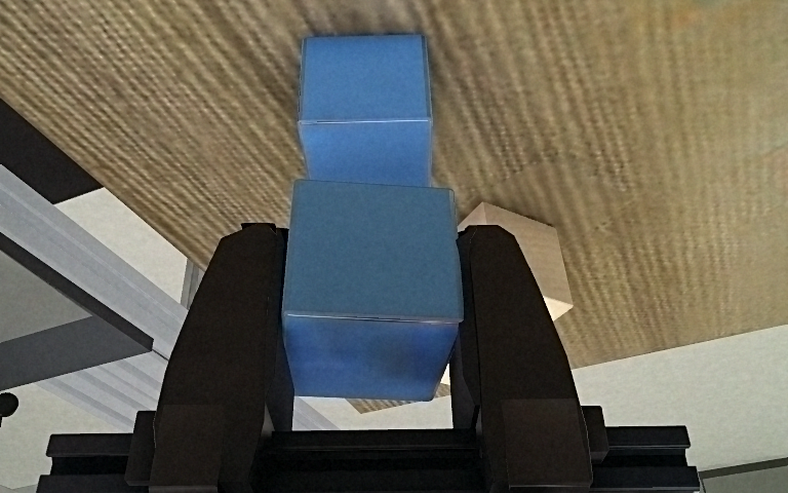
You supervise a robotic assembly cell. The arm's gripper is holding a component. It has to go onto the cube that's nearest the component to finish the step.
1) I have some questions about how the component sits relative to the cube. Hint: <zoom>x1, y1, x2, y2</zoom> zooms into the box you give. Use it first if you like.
<zoom>100, 0, 590, 490</zoom>
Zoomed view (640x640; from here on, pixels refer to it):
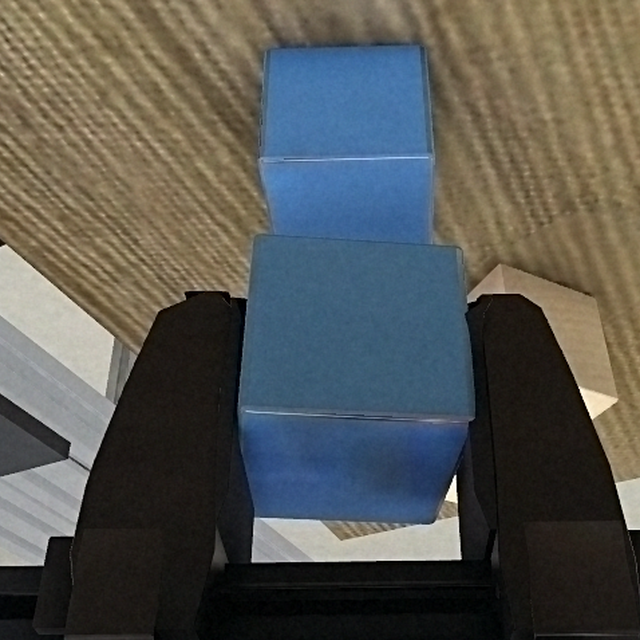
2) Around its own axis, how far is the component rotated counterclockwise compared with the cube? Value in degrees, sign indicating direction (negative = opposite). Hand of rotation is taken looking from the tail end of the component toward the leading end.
-8
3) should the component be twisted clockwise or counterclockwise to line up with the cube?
counterclockwise
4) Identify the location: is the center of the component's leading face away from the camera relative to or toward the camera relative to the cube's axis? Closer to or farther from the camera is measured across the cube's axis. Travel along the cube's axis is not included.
Toward
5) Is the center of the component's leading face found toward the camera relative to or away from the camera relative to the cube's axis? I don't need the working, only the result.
Toward
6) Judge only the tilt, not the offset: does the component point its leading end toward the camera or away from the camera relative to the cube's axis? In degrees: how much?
1° away
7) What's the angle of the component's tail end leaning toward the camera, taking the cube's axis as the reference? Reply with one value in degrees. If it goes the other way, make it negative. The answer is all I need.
1
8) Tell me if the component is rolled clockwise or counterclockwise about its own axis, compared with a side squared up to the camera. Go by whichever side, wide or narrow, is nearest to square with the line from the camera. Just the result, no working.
Clockwise
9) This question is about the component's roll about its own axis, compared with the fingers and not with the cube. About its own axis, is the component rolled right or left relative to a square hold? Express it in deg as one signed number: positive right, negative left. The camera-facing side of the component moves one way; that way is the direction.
7
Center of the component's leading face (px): (349, 301)
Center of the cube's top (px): (350, 219)
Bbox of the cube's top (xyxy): [256, 154, 436, 276]
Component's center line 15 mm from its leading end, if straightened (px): (350, 385)
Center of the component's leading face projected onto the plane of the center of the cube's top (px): (348, 174)
